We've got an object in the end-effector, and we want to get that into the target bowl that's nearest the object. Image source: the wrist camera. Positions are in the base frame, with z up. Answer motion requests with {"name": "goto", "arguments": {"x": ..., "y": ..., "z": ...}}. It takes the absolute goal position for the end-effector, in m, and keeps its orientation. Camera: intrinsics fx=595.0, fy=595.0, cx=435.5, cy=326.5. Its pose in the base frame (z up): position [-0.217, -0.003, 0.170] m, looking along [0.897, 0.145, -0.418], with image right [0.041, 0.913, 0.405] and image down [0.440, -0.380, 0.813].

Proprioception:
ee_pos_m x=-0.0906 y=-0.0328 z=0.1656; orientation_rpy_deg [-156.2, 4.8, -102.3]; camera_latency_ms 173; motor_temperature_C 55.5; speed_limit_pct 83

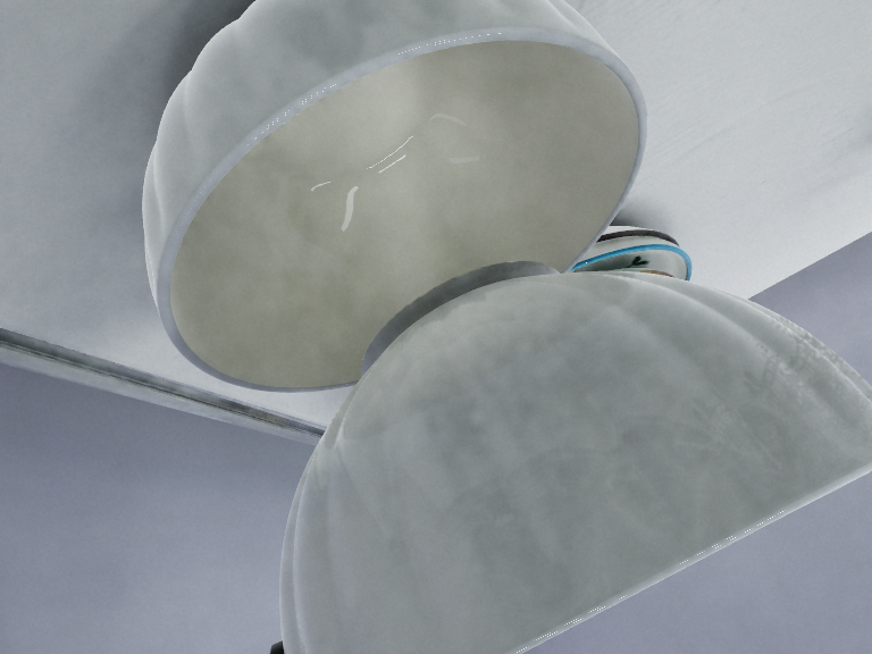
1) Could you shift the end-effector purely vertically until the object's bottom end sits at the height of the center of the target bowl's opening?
{"name": "goto", "arguments": {"x": -0.0906, "y": -0.0328, "z": 0.1480}}
